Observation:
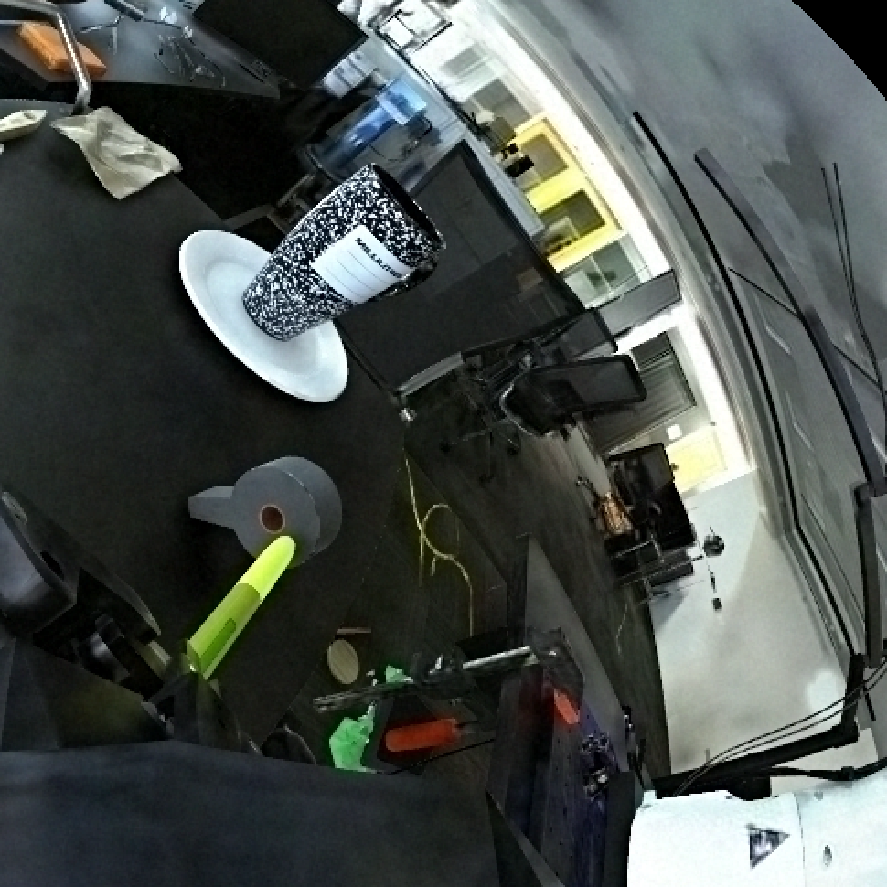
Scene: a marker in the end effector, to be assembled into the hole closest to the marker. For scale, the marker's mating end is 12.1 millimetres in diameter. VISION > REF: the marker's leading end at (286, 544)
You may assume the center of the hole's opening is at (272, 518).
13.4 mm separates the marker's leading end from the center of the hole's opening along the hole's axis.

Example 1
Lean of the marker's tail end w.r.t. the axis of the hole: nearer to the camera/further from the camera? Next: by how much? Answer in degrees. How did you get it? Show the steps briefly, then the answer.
Leading end at (286, 544)
50 mm back along its center line: (246, 595)
If it were straight, that would be at (220, 584)
The difference has a component of 15.1 px nearer to the camera
At about 1.75 px/mm, that's 15.1 / 1.75 = 8.6 mm
Its tail end leans asin(8.6 / 50) = 10° that way, so its leading end points further from the camera
So: 10 deg nearer

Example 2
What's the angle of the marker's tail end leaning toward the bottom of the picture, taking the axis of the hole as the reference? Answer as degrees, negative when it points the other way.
+10

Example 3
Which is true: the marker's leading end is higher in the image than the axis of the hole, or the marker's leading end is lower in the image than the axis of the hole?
lower

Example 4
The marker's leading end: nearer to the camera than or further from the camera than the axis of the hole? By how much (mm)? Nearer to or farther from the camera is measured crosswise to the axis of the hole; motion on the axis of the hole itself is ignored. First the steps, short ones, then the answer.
Leading end at (286, 544), hole at (272, 518)
Gap along the axis ≈ 13.4 mm
Pushed straight in, it lands at (301, 535)
Its miss has a component of 17.5 px nearer to the camera
Scale that way ≈ 1.6 px/mm
Offset = 17.5 / 1.6 = 10.9 mm
So: 10.9 mm nearer

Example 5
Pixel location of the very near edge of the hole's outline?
(281, 513)

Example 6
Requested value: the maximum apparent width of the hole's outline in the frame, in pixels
26

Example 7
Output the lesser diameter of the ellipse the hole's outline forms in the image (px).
20

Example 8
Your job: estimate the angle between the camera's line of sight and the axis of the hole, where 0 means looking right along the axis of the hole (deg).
39

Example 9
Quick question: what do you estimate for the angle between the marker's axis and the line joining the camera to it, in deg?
31
